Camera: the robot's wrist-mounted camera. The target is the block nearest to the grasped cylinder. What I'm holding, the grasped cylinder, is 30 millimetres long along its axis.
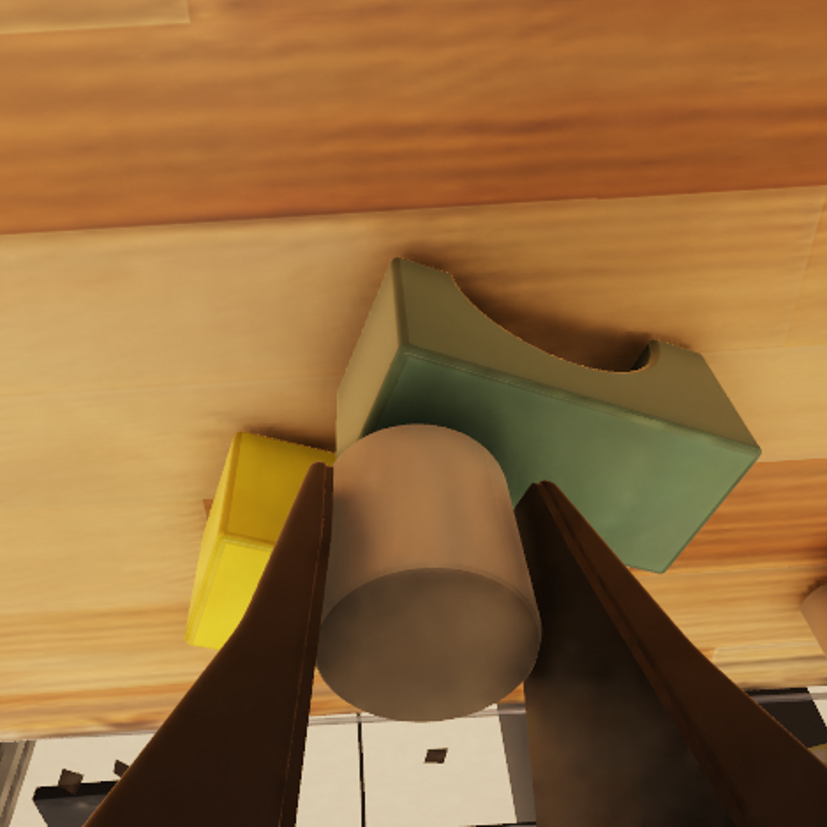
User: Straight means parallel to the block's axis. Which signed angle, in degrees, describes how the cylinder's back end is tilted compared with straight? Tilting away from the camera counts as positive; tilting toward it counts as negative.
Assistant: -4°
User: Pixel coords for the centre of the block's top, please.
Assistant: (549, 476)
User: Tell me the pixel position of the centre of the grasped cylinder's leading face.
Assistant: (413, 499)
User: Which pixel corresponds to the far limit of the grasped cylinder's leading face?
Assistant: (431, 566)
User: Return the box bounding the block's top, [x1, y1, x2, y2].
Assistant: [333, 346, 768, 579]
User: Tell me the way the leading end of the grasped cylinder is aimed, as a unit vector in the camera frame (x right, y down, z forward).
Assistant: [-0.03, -0.53, 0.85]
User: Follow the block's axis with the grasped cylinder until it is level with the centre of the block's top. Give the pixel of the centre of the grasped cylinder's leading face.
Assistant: (412, 487)
